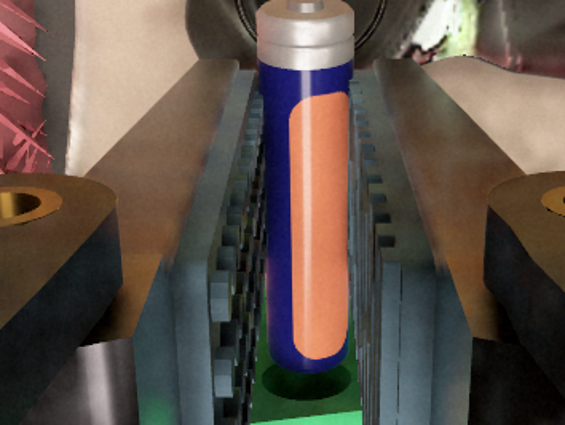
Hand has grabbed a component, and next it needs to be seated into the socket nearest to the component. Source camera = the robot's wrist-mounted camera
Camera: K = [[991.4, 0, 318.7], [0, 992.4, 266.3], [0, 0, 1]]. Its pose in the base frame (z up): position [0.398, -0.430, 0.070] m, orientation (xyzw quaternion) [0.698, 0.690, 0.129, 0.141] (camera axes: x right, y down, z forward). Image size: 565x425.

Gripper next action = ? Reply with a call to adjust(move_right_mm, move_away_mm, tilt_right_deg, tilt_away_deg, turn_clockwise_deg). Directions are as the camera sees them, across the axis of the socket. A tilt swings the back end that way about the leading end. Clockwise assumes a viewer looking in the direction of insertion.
adjust(-0.3, -2.3, 0, 8, 0)

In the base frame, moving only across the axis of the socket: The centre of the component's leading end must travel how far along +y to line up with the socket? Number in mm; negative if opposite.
-0.2

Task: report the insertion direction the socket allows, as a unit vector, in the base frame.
[1.00, -0.01, 0.00]

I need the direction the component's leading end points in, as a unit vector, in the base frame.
[0.99, -0.01, -0.13]

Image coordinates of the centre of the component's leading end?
(308, 352)

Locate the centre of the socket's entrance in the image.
(306, 378)

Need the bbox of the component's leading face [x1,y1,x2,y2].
[267, 329, 349, 376]

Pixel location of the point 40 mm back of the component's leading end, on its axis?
(305, 40)

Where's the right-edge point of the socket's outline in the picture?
(351, 377)

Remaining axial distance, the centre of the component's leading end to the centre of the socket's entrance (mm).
2.4 mm

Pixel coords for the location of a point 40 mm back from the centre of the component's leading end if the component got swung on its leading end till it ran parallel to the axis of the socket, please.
(304, 29)

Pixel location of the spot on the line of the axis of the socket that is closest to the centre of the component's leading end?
(306, 360)

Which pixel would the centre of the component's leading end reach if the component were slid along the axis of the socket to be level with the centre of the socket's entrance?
(308, 369)

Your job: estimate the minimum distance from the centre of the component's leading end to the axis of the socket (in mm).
2.4 mm
